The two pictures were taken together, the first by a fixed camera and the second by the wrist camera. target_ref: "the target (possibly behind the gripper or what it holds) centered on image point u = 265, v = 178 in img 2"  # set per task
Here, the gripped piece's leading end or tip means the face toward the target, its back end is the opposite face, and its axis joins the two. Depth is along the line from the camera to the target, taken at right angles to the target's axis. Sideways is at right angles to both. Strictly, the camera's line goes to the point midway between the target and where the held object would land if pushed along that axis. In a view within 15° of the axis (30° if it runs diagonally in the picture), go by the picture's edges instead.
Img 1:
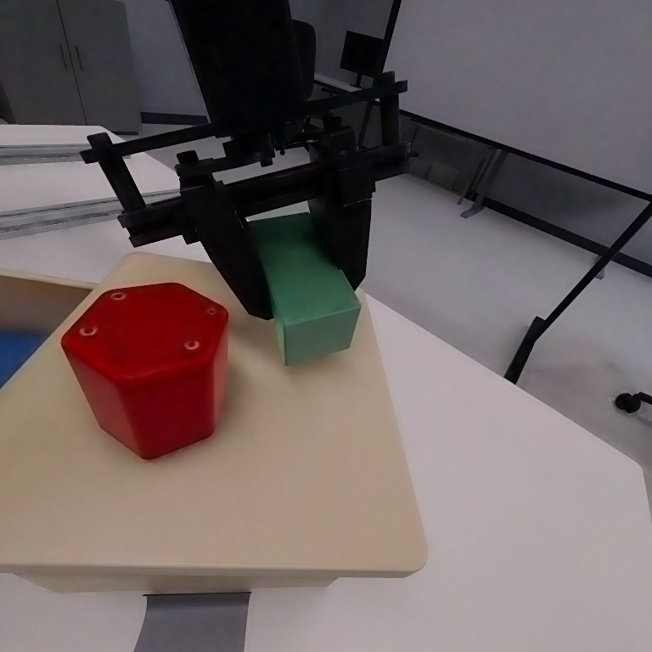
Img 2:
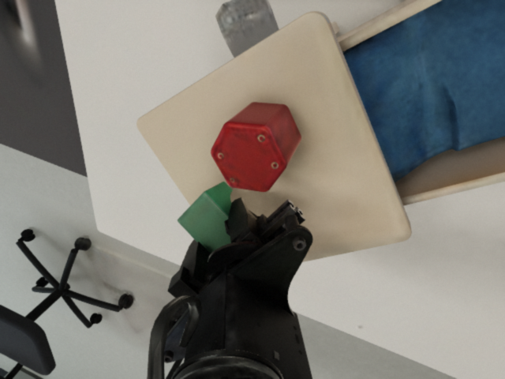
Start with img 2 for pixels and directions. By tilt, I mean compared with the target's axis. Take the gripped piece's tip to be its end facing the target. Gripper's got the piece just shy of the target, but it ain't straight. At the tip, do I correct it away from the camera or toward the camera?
Toward
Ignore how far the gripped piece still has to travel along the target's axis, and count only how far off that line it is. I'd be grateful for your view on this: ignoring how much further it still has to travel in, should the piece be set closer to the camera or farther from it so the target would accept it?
closer
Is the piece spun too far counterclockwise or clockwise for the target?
Counterclockwise
